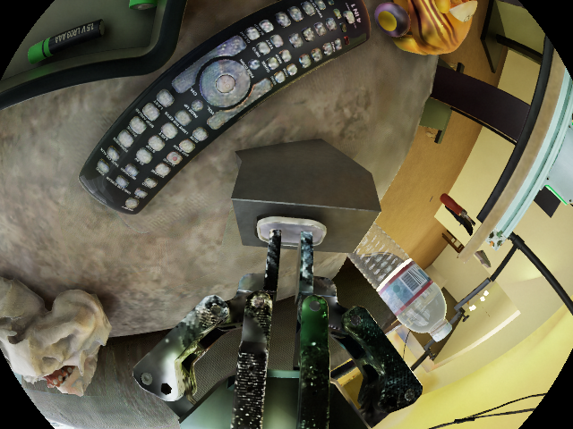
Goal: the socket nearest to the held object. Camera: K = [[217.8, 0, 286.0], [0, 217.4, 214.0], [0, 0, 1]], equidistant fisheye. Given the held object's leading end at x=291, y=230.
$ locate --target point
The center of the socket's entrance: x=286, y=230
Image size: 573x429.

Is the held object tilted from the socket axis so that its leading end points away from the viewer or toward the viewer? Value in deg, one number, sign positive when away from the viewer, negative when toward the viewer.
-8

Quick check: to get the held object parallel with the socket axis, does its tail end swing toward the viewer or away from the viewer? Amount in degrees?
8° toward

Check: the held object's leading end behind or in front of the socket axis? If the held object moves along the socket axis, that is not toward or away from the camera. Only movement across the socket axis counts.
In front

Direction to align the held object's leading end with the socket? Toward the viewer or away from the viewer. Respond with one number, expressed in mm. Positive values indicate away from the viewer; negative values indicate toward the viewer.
5.9

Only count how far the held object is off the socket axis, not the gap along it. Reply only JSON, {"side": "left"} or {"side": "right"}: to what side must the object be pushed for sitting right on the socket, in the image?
{"side": "left"}

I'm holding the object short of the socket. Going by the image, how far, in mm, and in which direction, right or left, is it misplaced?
2.9 mm, right
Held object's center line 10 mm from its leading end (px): x=290, y=246
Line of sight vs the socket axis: 59°
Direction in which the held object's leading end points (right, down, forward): [0.08, -0.88, 0.47]
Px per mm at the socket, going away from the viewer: 0.8
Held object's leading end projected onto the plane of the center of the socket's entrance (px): x=291, y=226
